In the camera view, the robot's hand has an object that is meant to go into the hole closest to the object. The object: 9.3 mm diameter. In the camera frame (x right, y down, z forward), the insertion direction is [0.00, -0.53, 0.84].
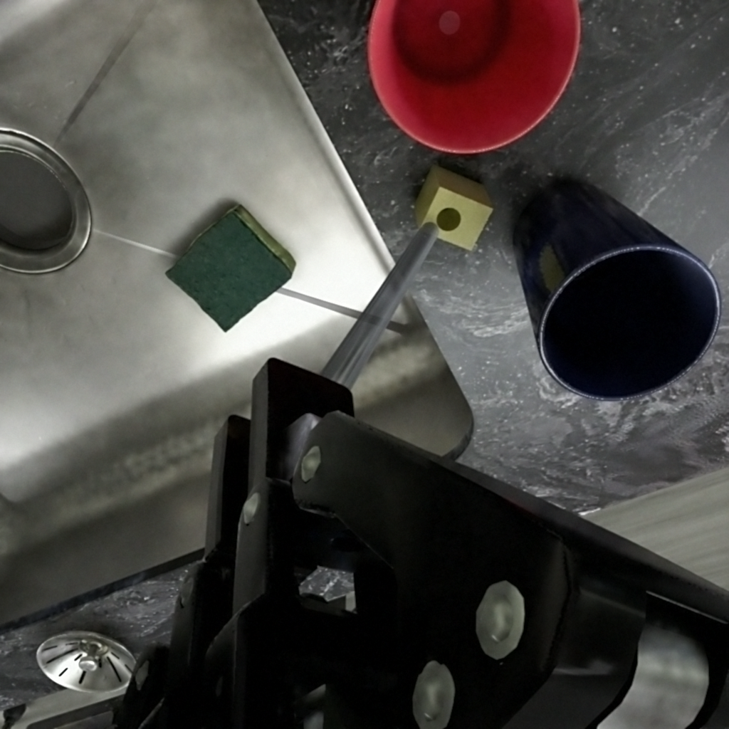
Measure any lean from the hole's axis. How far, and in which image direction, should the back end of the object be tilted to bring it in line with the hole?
10.1° to the right
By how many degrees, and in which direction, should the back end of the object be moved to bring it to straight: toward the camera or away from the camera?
11.4°, away from the camera
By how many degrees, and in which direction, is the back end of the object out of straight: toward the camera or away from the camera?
11.4°, toward the camera
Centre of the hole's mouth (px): (448, 219)
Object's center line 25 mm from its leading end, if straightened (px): (434, 250)
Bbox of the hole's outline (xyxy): [436, 207, 461, 231]
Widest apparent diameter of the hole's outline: 25 px
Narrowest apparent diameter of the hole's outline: 23 px
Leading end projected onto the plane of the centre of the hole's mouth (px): (429, 229)
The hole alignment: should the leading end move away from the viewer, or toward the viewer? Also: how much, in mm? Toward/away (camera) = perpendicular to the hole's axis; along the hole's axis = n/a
2.3 mm toward
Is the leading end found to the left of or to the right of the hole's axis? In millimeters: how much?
10.3 mm left
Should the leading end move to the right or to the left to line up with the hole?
Right
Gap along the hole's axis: 2.3 mm
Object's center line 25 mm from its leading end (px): (422, 243)
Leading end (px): (429, 231)
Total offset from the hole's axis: 10.6 mm
